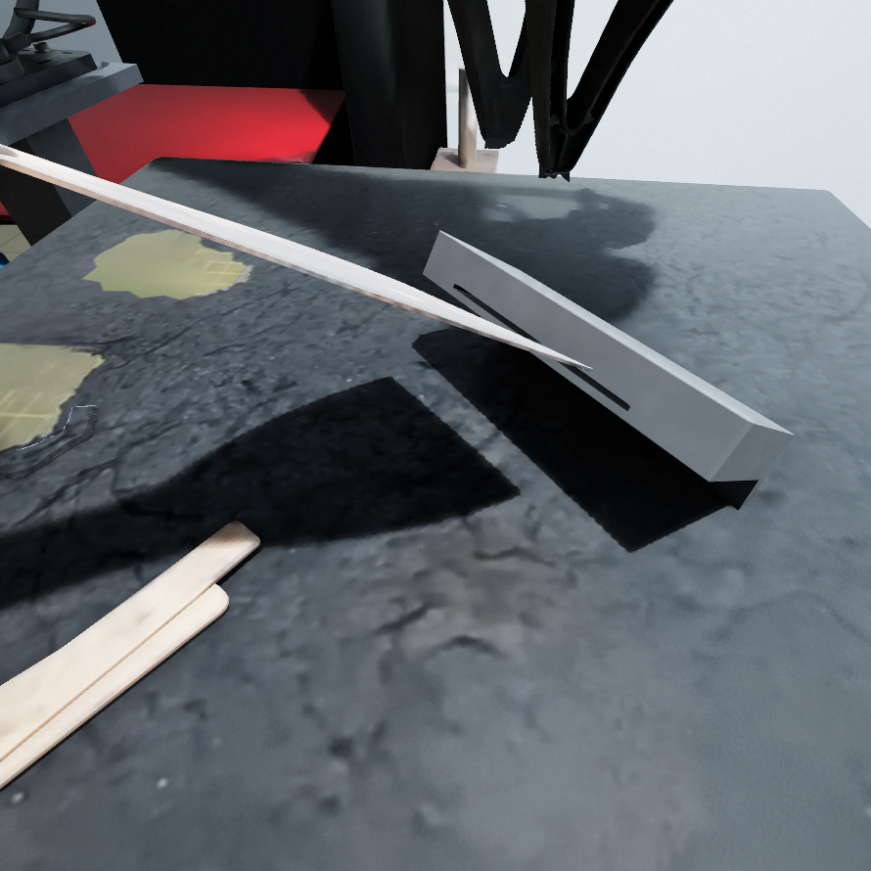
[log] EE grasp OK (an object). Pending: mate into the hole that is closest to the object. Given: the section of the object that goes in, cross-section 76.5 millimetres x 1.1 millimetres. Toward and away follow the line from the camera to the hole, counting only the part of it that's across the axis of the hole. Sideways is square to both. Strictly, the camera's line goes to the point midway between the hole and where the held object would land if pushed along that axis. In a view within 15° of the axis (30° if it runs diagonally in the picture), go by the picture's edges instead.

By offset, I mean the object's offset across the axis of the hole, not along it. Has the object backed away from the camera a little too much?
Yes
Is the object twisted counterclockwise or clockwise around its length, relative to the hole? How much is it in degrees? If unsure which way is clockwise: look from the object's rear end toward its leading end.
counterclockwise, 8°
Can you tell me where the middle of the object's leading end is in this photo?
[483, 320]
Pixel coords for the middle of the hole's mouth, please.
[528, 337]
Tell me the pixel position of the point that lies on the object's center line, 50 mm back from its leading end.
[301, 256]
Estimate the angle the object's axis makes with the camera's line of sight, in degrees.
46°
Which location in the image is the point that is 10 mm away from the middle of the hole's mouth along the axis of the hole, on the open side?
[506, 330]
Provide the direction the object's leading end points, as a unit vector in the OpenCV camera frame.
[0.66, -0.01, 0.75]
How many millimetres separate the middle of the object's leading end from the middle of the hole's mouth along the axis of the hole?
15.7 mm
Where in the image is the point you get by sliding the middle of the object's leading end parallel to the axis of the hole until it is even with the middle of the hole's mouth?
[520, 333]
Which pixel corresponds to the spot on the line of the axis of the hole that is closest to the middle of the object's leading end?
[491, 325]
